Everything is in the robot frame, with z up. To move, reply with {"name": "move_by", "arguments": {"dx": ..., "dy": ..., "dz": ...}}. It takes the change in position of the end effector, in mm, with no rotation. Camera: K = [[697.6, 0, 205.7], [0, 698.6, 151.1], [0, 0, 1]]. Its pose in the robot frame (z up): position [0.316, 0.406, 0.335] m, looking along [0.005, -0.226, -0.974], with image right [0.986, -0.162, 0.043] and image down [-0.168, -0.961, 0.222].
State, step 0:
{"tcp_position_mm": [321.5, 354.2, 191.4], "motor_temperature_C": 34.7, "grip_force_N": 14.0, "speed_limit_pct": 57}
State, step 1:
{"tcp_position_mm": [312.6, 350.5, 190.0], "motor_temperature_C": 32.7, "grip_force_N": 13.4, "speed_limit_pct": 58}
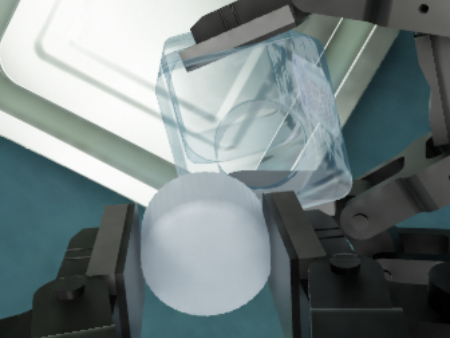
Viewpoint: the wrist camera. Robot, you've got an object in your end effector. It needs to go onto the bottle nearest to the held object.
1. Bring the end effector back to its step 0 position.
{"name": "move_by", "arguments": {"dx": 8.9, "dy": 3.7, "dz": 1.4}}
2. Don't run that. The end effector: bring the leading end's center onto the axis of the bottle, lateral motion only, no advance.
{"name": "move_by", "arguments": {"dx": 17.7, "dy": 12.7, "dz": 0.0}}
